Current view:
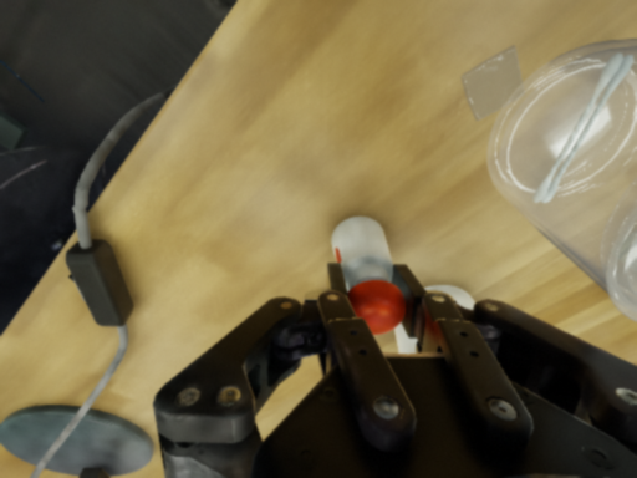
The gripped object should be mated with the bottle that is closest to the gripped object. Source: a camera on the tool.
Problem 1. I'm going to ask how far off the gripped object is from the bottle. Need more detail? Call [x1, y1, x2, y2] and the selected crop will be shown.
[310, 240, 440, 370]
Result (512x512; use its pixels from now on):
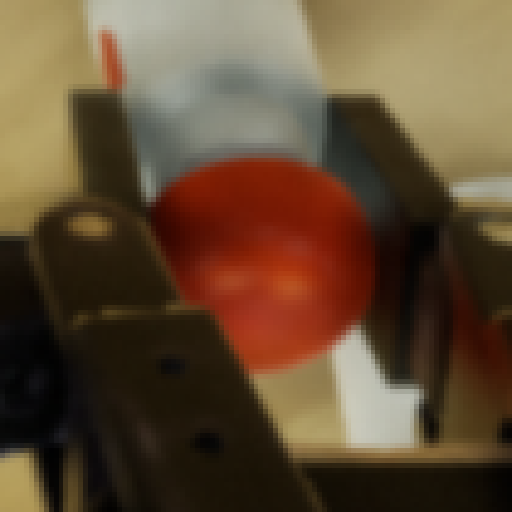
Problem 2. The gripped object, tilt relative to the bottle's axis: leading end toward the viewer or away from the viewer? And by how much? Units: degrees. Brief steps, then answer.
Leading end at (246, 247)
10 mm back along its center line: (260, 309)
If it were straight, that would be at (261, 310)
The difference has a component of 0.6 px toward the viewer
At about 5.88 px/mm, that's 0.6 / 5.88 = 0.1 mm
Its back end leans asin(0.1 / 10) = 1° that way, so its leading end points away from the viewer
Final answer: 1° away
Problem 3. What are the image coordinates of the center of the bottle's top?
(238, 205)
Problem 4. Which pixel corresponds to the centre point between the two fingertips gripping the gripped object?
(218, 154)
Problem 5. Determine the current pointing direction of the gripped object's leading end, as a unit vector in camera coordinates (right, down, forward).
[-0.02, -0.55, 0.84]
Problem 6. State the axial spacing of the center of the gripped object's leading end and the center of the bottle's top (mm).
10.4
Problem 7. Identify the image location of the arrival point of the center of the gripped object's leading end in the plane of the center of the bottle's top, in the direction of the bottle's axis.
(232, 189)
